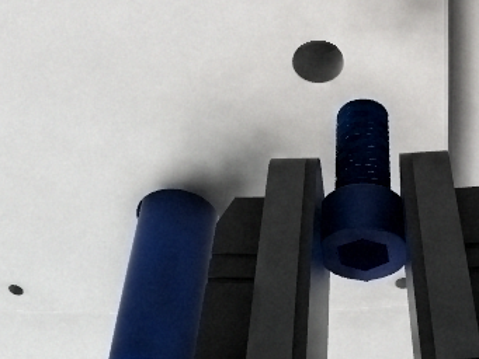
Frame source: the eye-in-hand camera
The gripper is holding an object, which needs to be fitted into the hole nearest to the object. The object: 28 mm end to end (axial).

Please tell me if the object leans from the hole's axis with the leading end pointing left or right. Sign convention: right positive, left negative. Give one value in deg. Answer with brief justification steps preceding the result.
Leading end at (362, 115)
20 mm back along its center line: (363, 210)
If it were straight, that would be at (366, 202)
The difference has a component of 3.5 px left
At about 7.01 px/mm, that's 3.5 / 7.01 = 0.5 mm
Its back end leans asin(0.5 / 20) = 1° that way, so its leading end points right
Answer: +1

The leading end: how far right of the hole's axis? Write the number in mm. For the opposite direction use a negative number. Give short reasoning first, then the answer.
Leading end at (362, 115), hole at (318, 62)
Gap along the axis ≈ 15.1 mm
Pushed straight in, it lands at (360, 61)
Its miss has a component of 41.8 px right
Scale that way ≈ 5.72 px/mm
Offset = 41.8 / 5.72 = 7.3 mm
Answer: +7.3

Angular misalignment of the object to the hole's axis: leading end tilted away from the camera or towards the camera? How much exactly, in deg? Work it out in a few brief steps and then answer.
If it were straight, the object would be seen about 39° from end-on
It's seen about 44° from end-on
Its back end leans 44 - 39 = 5° away from the camera, so its leading end points towards the camera
Answer: 5° towards

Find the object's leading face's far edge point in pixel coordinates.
(362, 133)
